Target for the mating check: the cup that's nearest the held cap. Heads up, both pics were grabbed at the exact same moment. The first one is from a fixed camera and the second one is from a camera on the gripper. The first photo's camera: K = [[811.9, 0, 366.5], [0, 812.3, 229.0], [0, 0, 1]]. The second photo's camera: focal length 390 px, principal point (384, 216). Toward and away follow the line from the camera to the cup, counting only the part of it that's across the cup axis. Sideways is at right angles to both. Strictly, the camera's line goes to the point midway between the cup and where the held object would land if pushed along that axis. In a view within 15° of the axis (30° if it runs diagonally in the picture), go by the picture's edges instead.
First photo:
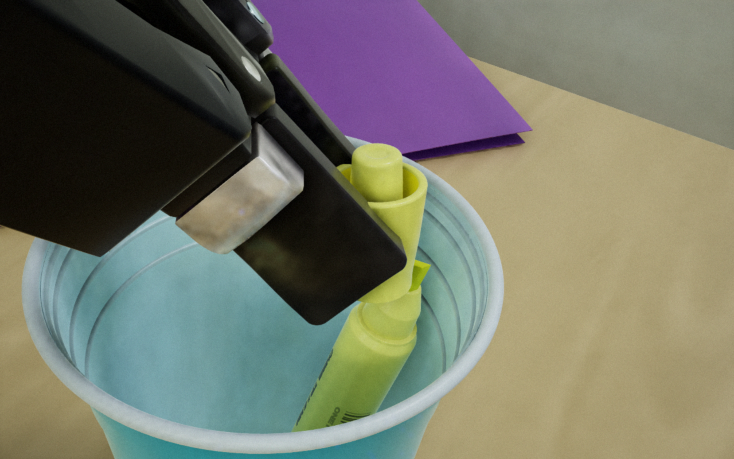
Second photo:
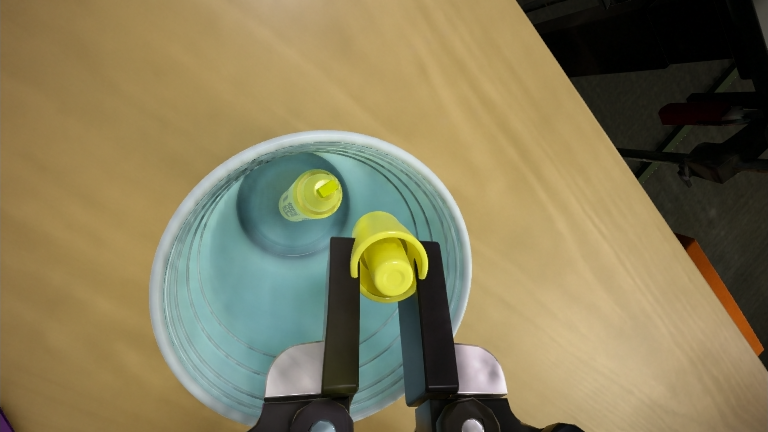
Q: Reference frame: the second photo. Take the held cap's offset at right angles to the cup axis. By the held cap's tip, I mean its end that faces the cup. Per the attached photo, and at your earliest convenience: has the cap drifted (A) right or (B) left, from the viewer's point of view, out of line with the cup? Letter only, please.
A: A

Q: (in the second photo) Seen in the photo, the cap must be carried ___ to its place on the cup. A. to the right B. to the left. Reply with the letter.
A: B

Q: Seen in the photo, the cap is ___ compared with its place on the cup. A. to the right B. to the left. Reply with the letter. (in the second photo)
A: A

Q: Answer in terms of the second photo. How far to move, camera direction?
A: 10.3 mm away from the camera.

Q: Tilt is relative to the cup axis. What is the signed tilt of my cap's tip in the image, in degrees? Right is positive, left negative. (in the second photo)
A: 9°

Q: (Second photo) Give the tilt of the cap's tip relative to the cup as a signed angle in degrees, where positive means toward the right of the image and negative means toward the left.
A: +9°
